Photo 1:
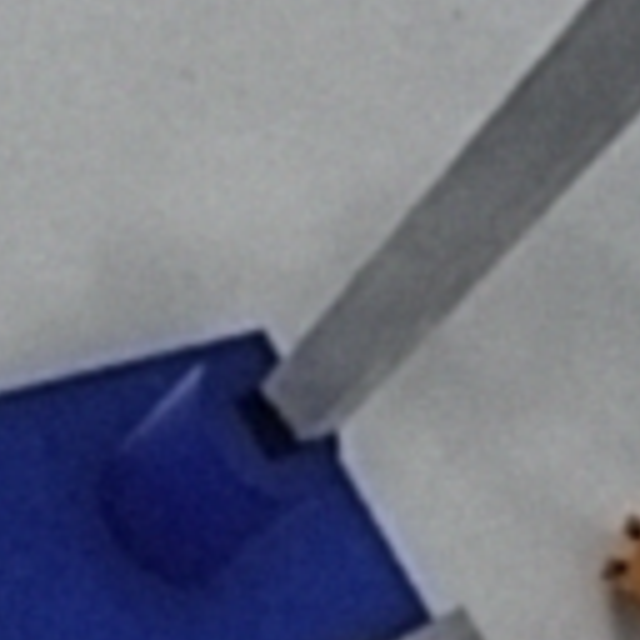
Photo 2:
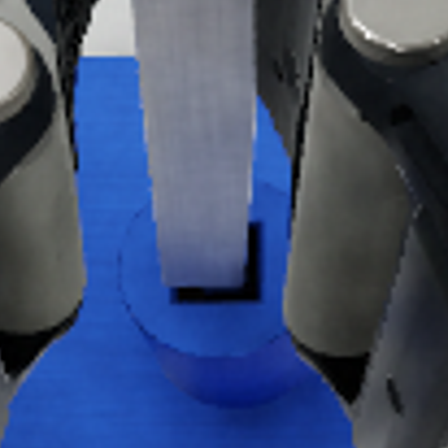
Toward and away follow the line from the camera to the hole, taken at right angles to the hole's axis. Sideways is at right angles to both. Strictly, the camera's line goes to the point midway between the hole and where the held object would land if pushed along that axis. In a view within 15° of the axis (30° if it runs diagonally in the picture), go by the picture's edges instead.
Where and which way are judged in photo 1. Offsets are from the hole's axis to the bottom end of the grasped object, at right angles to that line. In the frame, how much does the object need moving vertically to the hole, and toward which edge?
2 mm, toward the top edge
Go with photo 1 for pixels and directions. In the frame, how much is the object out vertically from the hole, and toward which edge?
2 mm, toward the bottom edge
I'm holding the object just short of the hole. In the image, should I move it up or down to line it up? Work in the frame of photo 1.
up
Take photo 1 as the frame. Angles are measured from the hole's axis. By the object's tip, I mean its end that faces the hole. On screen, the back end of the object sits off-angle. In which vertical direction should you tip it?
Down
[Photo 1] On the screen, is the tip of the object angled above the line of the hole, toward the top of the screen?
No
